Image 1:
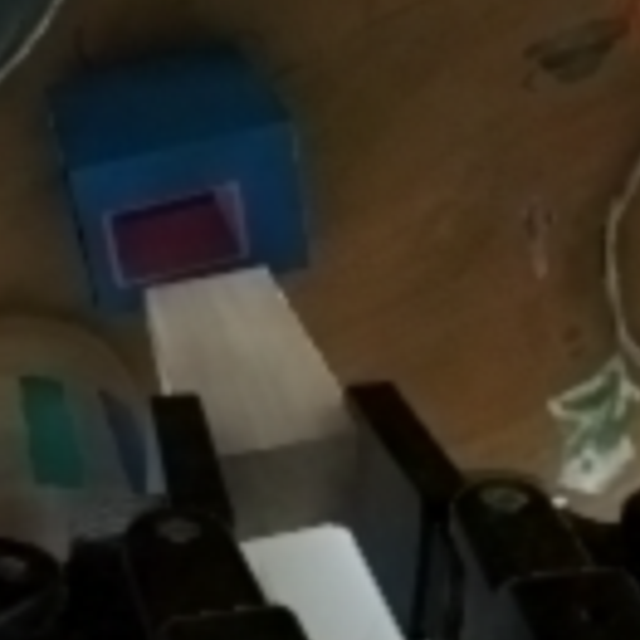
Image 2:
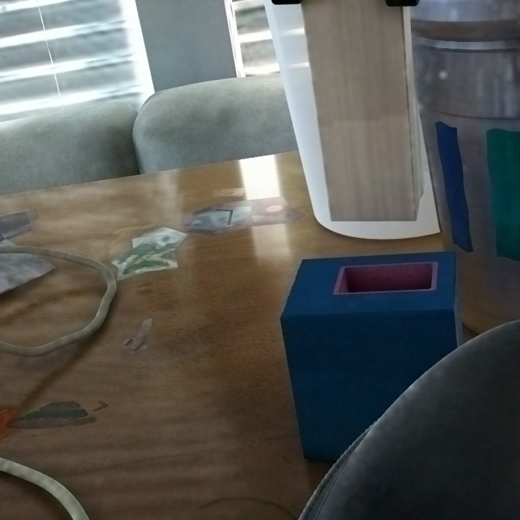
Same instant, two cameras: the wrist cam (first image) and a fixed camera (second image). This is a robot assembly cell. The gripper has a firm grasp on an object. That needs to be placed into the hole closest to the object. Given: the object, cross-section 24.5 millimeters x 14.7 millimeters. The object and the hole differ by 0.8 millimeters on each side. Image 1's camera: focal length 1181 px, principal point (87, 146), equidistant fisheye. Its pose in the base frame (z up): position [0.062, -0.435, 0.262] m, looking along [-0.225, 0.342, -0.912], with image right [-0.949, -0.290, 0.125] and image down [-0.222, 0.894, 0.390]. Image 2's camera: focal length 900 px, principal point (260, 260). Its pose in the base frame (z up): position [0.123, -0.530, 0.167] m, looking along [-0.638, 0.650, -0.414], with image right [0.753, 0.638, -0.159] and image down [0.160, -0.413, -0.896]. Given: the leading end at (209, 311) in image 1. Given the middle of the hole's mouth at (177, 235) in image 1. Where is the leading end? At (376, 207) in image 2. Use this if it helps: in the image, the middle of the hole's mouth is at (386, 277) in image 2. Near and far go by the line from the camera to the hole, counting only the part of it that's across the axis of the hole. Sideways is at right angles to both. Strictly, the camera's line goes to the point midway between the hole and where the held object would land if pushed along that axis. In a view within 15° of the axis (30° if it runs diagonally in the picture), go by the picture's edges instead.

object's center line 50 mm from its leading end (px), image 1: (253, 417)
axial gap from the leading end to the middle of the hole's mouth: 19 mm
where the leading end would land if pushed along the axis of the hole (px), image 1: (190, 265)
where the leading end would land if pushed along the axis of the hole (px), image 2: (382, 266)
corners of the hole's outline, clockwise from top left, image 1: (108, 216), (232, 186), (242, 254), (123, 283)
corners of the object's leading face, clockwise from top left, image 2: (337, 193), (421, 192), (417, 222), (330, 222)

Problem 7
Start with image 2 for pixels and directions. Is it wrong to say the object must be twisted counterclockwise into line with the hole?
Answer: No

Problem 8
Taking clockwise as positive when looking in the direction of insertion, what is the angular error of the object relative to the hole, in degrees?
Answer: 2.5°
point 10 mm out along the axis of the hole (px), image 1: (186, 258)
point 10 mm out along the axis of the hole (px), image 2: (382, 246)

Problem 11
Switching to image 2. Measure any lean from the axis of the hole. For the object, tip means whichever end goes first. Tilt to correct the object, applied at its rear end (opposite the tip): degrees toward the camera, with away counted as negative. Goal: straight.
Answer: -12.4°

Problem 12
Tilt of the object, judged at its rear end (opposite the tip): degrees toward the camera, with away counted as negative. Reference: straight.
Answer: 12.4°
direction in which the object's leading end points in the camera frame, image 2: [0.16, 0.78, 0.60]

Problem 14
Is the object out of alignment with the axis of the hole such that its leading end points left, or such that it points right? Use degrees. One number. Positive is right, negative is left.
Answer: -0.8

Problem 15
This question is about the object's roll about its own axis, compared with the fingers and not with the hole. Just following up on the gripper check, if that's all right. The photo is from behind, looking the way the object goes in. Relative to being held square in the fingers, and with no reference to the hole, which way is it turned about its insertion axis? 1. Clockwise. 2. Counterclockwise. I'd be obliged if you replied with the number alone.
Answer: 2

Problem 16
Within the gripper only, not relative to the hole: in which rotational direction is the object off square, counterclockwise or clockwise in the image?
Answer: Counterclockwise

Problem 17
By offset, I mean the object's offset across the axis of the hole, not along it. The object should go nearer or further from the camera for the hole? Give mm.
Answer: Nearer, 8 mm.

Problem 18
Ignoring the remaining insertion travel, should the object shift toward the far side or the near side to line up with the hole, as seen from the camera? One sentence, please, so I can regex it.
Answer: It should shift toward the near side.
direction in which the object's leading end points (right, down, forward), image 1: [-0.04, -0.20, 0.98]
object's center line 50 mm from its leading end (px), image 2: (360, 45)
